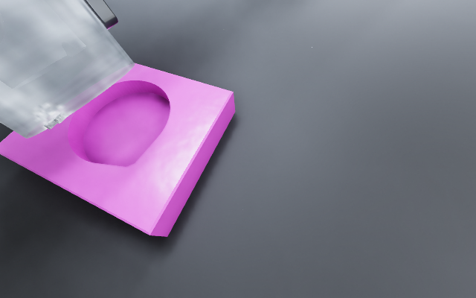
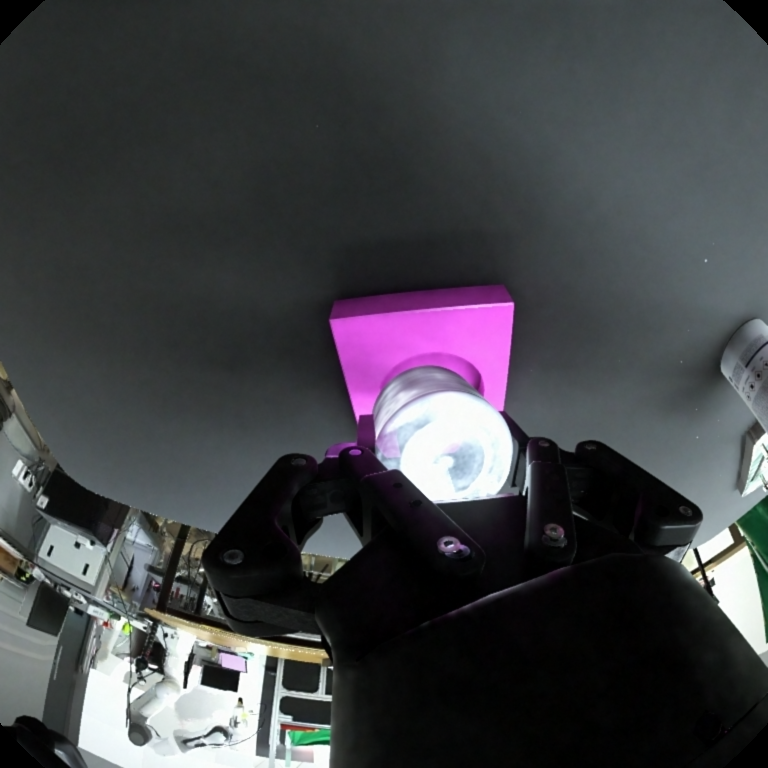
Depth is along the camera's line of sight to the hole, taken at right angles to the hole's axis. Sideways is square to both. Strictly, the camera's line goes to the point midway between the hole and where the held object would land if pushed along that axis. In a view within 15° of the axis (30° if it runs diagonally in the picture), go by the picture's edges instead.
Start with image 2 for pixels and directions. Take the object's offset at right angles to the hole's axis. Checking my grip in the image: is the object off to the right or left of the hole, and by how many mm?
Left, 4.1 mm
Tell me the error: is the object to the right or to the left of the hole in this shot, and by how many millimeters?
To the left, 4.1 millimeters
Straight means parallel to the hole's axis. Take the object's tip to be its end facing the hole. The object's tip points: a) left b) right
a
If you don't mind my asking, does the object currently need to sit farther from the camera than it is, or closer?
farther
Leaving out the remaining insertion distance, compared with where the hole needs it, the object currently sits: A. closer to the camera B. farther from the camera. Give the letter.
A
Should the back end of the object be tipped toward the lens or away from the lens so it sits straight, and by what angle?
Away from the lens, 27°
